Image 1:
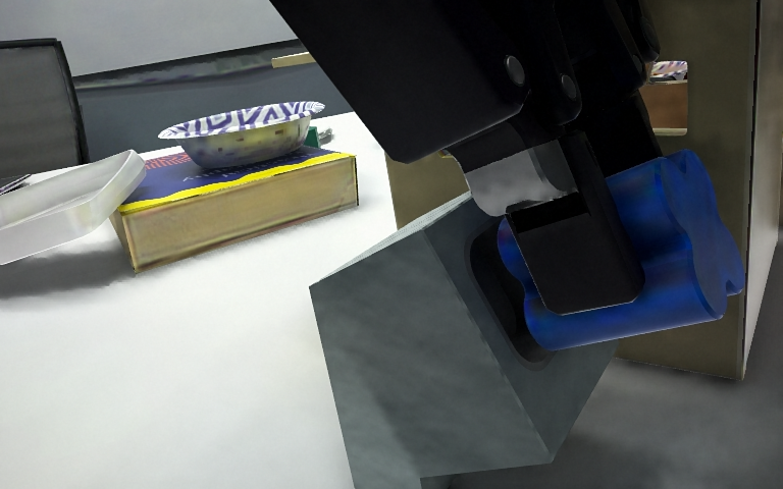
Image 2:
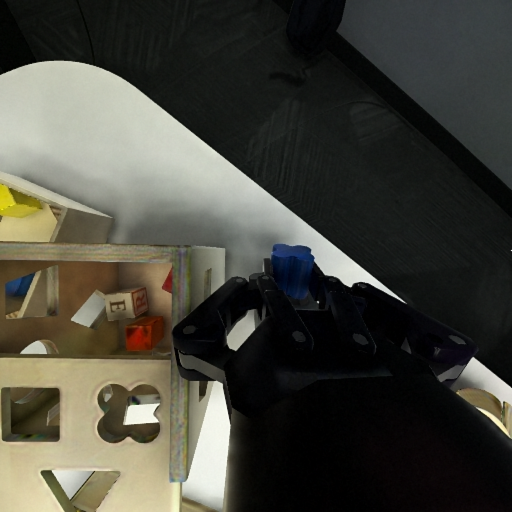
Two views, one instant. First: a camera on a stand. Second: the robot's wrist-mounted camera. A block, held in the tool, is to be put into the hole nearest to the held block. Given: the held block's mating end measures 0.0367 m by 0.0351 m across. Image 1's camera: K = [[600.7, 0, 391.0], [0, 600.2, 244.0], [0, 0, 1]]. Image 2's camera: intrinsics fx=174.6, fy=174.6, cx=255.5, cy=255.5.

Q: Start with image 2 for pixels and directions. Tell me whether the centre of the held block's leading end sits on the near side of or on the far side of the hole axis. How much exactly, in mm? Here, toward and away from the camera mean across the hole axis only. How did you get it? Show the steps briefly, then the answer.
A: Image 2: leading end at (287, 287), hole at (286, 292)
Image 1: leading end at (546, 273), hole at (525, 282)
Let g be the gap along the axis, d the offset away from image 2's camera, and s the offset to the right in image 2
s ≈ 0.0 mm
In image 2 it looks 5.1 mm out along the axis: 0.79 g + 0.62 d = 5.1
In image 1 it looks -0.3 mm across the axis (down is positive): 1.0 d - 0.02 s = -0.3
Solving: g = 6.7 mm, d = -0.3 mm
So: 0.3 mm to the near side

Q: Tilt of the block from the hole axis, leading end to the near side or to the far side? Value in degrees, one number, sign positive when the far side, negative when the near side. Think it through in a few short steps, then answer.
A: If it were straight, the block would be seen about 53° from end-on
It's seen about 57° from end-on
Its tail end leans 57 - 53 = 4° to the far side, so its leading end points to the near side
So: -4

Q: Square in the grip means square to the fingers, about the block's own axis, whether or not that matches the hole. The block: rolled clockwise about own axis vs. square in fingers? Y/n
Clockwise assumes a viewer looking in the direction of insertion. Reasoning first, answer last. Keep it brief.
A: Across its leading end, its midline runs from (268, 285) to (305, 289)
Square in the fingers, that would run from (268, 287) to (305, 288)
So it's rolled about 7° clockwise
So: Yes

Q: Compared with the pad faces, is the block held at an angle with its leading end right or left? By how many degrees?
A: 0°

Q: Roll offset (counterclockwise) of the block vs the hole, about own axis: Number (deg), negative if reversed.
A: -10

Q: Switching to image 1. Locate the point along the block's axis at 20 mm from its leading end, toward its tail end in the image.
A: (619, 252)

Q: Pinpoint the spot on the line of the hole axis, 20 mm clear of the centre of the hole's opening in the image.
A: (592, 258)

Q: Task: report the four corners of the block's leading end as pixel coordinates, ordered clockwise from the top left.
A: (486, 224), (552, 200), (597, 315), (538, 362)

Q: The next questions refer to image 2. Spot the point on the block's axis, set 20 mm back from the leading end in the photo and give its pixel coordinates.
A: (289, 270)

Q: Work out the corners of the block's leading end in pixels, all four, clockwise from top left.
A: (270, 277), (304, 280), (308, 300), (267, 296)

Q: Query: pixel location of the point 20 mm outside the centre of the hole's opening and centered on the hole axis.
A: (288, 276)

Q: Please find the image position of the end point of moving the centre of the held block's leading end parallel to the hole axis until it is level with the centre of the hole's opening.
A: (286, 293)

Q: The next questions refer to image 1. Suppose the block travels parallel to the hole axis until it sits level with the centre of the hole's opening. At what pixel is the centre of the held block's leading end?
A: (525, 281)
